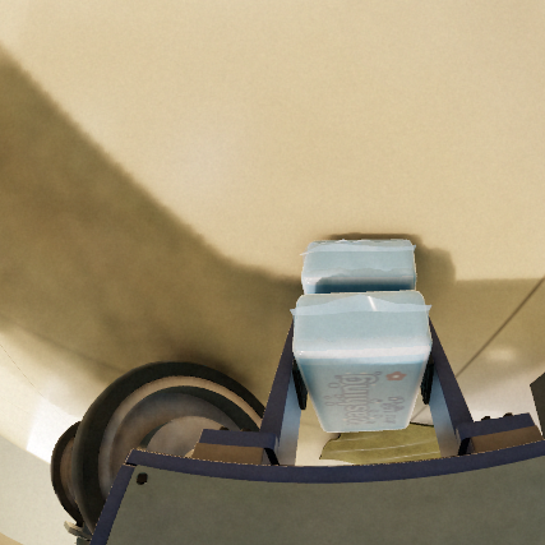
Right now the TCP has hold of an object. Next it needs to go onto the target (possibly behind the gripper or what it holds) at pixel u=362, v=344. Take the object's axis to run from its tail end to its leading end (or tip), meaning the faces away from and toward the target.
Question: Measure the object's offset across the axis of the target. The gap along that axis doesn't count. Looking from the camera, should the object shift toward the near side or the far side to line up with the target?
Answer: Far side

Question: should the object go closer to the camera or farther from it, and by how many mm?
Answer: farther from the camera, 3 mm

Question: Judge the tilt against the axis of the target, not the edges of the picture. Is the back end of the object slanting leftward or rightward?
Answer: It slants rightward.

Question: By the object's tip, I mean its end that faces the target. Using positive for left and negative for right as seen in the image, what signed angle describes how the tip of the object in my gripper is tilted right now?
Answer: 4°

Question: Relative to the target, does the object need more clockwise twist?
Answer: No.

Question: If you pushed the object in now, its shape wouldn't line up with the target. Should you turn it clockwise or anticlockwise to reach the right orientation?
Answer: Turn it anticlockwise.

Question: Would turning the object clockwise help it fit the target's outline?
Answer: No.

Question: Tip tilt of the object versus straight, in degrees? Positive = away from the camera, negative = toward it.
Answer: -4°
